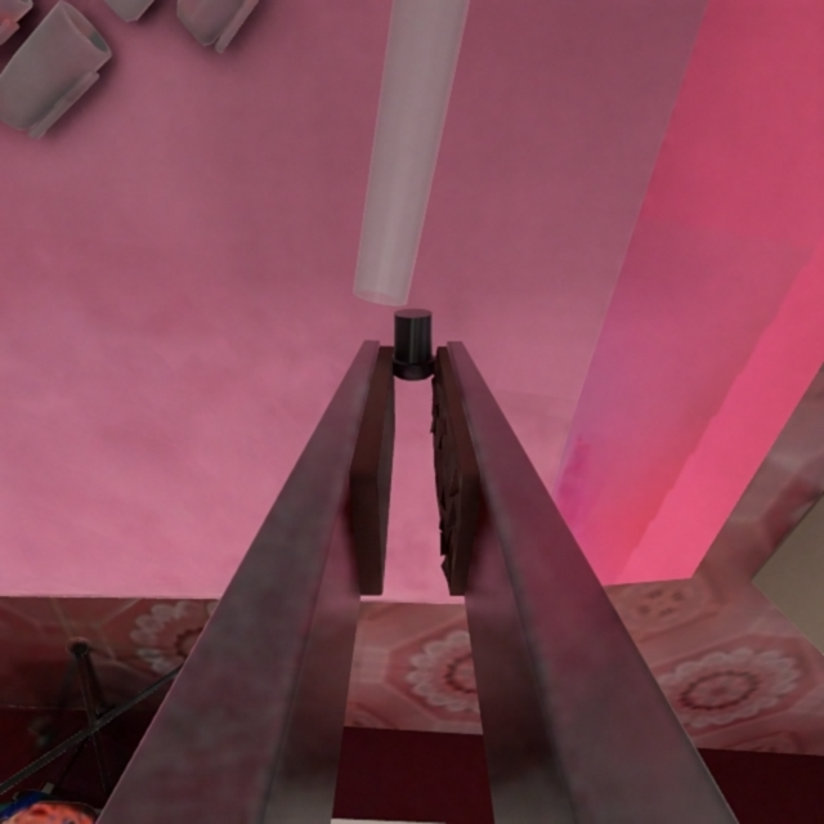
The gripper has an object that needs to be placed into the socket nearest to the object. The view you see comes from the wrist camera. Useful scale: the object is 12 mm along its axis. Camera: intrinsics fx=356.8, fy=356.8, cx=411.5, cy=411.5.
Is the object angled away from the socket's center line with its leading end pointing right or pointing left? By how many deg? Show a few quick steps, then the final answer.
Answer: Leading end at [412, 312]
10 mm back along its center line: [413, 365]
If it were straight, that would be at [401, 363]
The difference has a component of 11.5 px right
At about 5.16 px/mm, that's 11.5 / 5.16 = 2.2 mm
Its tail end leans asin(2.2 / 10) = 13° that way, so its leading end points left
Final answer: left, 13°
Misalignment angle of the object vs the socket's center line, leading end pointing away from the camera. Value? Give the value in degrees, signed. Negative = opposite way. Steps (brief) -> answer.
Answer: Leading end at [412, 312]
10 mm back along its center line: [413, 365]
If it were straight, that would be at [401, 363]
The difference has a component of 0.1 px towards the camera
At about 1.88 px/mm, that's 0.1 / 1.88 = 0.1 mm
Its tail end leans asin(0.1 / 10) = 1° that way, so its leading end points away from the camera
Final answer: +1
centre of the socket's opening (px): [379, 297]
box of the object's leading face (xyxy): [393, 308, 432, 317]
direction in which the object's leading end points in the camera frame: [-0.01, -0.88, -0.48]
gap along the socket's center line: 1.5 mm
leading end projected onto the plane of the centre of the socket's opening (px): [414, 304]
